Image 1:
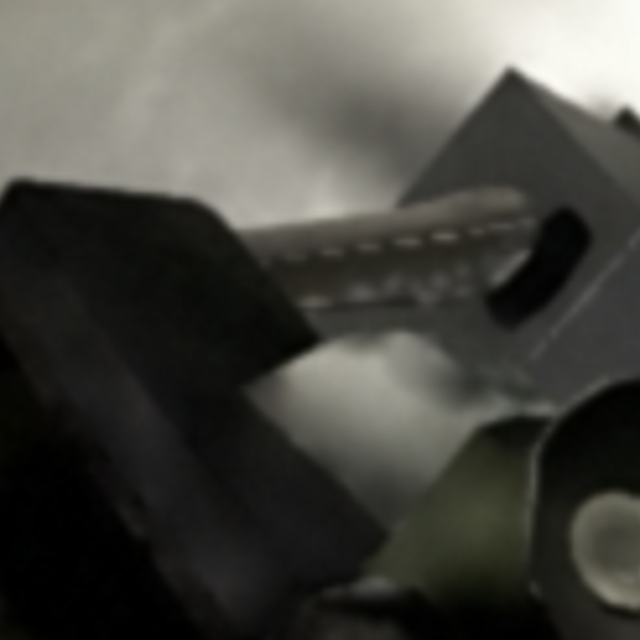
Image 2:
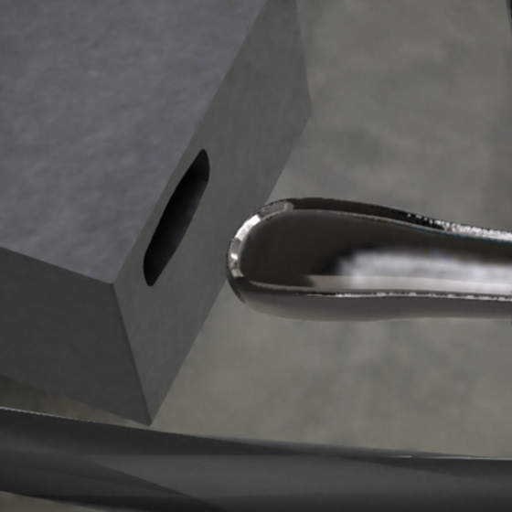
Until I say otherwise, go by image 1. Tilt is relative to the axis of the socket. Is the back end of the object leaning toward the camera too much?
Yes

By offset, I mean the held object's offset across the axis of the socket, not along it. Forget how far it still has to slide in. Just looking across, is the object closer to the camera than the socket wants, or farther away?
closer

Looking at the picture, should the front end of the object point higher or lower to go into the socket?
lower

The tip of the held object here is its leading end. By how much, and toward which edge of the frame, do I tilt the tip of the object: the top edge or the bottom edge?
9.3° toward the bottom edge

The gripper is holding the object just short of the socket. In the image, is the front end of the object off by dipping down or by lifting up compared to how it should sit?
up

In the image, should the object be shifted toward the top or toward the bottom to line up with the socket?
Toward the bottom

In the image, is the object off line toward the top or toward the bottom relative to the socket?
Toward the top

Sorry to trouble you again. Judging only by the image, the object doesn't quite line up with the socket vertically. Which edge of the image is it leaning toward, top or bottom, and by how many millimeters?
Top, 2.3 mm
